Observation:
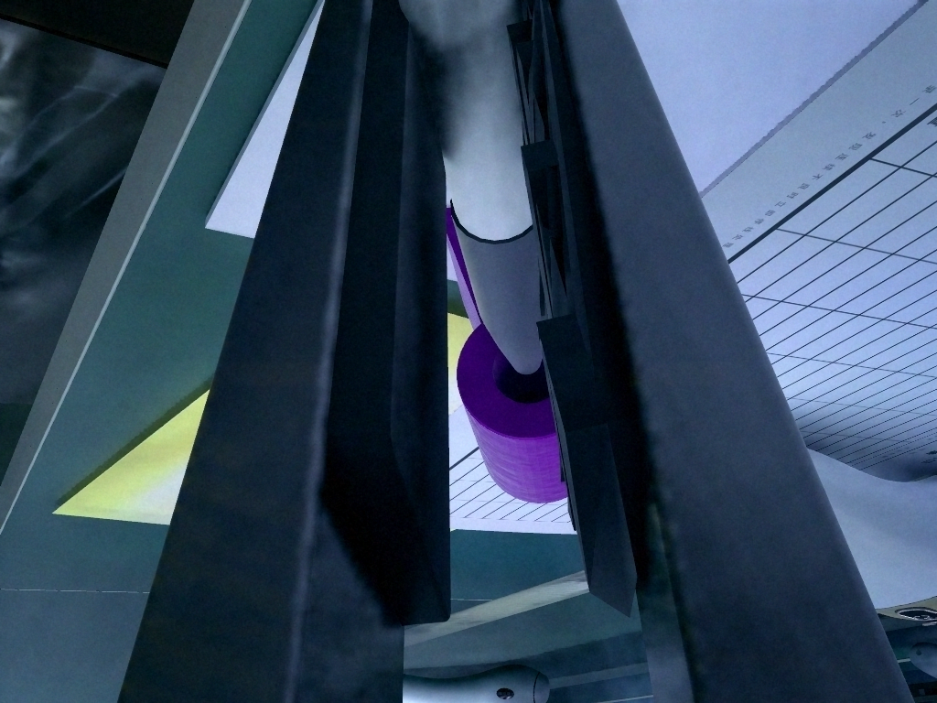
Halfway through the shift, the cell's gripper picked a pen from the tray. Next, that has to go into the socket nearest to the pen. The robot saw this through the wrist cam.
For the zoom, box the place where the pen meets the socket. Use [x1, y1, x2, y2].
[410, 200, 640, 430]
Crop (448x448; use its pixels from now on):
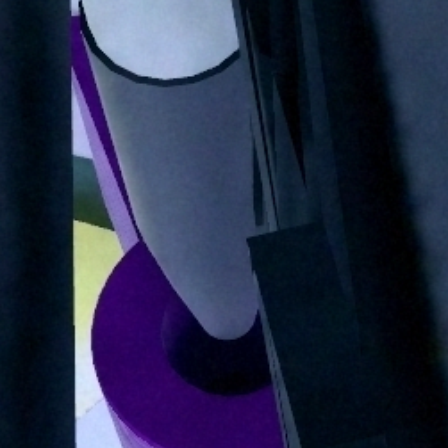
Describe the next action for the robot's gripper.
It's lined up and straight, so slide it straight in.
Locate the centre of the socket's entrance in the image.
[231, 330]
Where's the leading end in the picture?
[227, 315]
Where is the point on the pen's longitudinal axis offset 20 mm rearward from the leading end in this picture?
[209, 215]
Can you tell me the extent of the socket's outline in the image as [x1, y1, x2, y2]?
[160, 266, 301, 395]
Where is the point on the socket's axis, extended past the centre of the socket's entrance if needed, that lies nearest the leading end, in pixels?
[229, 317]
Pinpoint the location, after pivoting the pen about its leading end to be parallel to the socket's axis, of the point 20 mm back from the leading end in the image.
[210, 208]
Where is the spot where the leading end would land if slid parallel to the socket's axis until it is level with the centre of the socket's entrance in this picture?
[229, 327]
